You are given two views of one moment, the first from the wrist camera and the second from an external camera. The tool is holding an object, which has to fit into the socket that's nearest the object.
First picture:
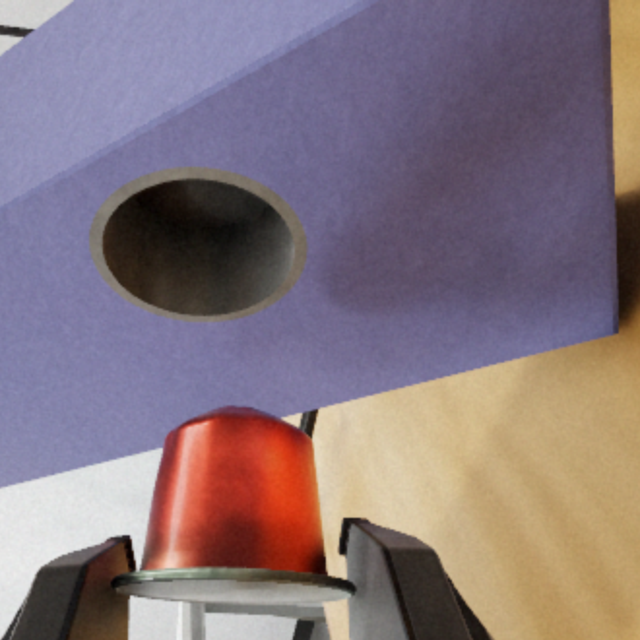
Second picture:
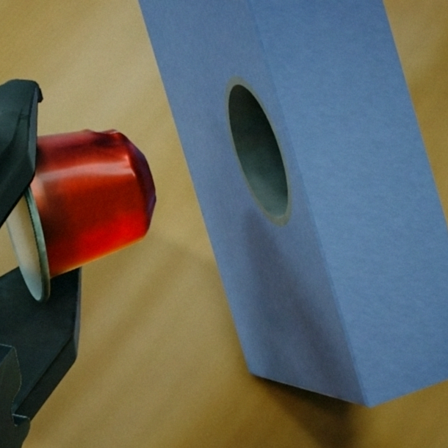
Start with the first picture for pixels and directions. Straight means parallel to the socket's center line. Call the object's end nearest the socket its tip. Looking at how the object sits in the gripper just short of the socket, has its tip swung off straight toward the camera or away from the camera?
Its tip has swung 6° toward the camera.
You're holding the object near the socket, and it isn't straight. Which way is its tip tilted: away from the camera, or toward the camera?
toward
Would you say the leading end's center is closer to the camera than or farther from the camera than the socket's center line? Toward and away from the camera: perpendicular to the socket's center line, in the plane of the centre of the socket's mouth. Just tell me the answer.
farther
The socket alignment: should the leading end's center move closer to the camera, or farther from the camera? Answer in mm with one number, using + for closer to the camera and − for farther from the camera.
+11
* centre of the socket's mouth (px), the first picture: (198, 257)
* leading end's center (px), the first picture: (237, 419)
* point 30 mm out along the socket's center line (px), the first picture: (193, 452)
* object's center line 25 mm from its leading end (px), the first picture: (233, 578)
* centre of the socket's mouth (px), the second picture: (257, 151)
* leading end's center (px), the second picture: (148, 179)
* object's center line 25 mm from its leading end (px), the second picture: (27, 210)
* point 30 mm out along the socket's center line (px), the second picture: (117, 198)
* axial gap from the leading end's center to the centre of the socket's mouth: 20 mm
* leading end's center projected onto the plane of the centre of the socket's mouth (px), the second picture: (237, 149)
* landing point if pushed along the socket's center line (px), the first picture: (239, 305)
